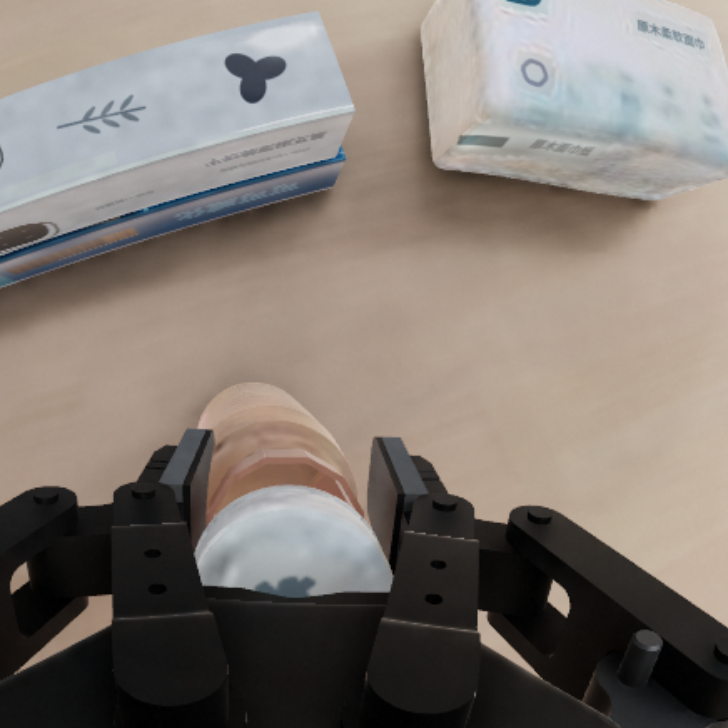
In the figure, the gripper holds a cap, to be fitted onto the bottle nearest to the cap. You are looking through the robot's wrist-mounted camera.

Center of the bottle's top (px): [286, 534]
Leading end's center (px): [288, 578]
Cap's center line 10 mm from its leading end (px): [289, 593]
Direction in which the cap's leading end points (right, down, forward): [-0.01, 0.05, 1.00]
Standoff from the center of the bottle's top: 4.8 mm
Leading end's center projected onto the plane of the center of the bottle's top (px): [286, 570]
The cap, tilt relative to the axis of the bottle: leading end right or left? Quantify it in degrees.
Right, 2.1°
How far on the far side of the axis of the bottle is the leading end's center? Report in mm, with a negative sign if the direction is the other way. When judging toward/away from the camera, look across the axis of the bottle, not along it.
8.4
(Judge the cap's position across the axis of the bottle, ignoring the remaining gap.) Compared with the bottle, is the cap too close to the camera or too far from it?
Too far
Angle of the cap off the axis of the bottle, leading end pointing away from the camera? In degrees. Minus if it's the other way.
2.1
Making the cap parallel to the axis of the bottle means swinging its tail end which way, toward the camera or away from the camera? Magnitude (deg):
Away, 2.1°
